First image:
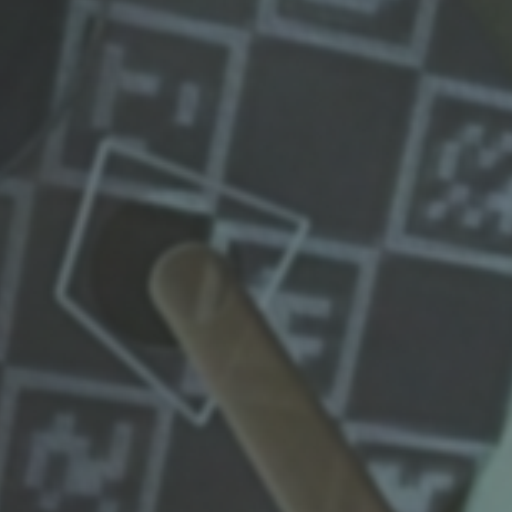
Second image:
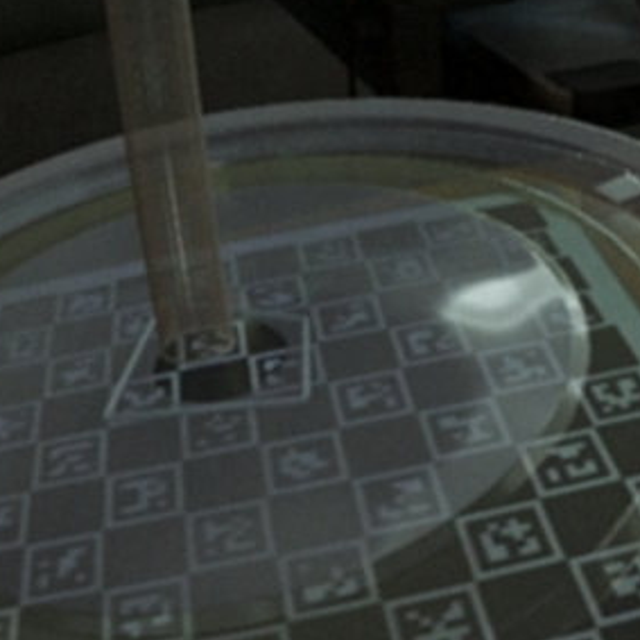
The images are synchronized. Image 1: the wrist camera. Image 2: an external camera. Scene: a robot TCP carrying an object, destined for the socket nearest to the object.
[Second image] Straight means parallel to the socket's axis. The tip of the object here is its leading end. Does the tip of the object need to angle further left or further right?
Further right
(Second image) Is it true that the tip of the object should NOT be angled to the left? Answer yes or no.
yes
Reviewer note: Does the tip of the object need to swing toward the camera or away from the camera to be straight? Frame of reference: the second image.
The tip needs to swing 6° away from the camera.
